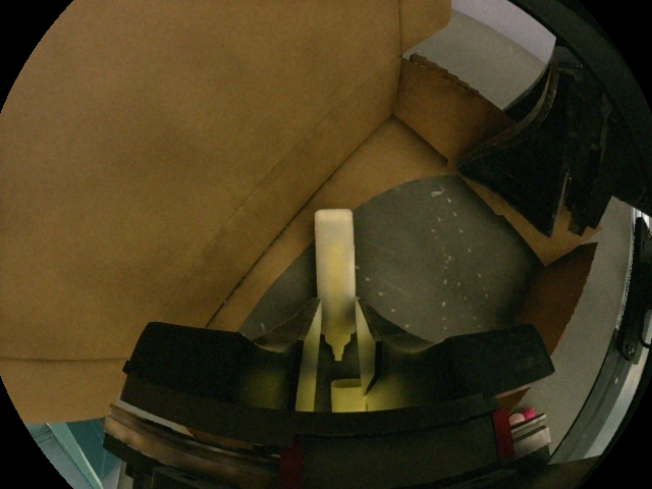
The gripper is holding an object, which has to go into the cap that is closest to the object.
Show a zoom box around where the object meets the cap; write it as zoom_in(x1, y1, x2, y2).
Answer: zoom_in(270, 280, 380, 390)
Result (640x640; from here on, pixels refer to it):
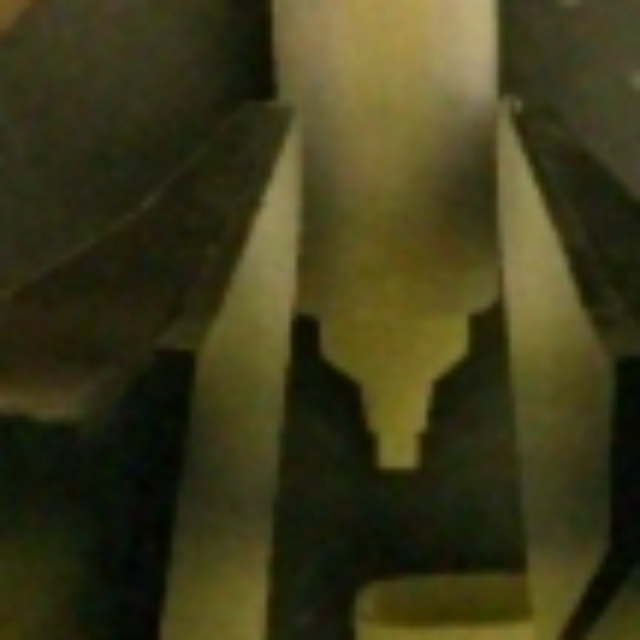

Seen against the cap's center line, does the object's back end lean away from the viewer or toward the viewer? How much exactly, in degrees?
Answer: 11° toward

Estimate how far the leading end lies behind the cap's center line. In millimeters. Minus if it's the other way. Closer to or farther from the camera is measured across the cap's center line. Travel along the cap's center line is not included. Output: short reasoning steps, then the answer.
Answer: Leading end at (397, 465), cap at (457, 599)
Gap along the axis ≈ 15.3 mm
Pushed straight in, it lands at (401, 580)
Its miss has a component of 21.3 px away from the viewer
Scale that way ≈ 3.39 px/mm
Offset = 21.3 / 3.39 = 6.3 mm
So: 6.3

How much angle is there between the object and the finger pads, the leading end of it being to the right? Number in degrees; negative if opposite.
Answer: 1
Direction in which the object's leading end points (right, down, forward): [0.04, 1.00, 0.06]
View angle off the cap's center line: 65°
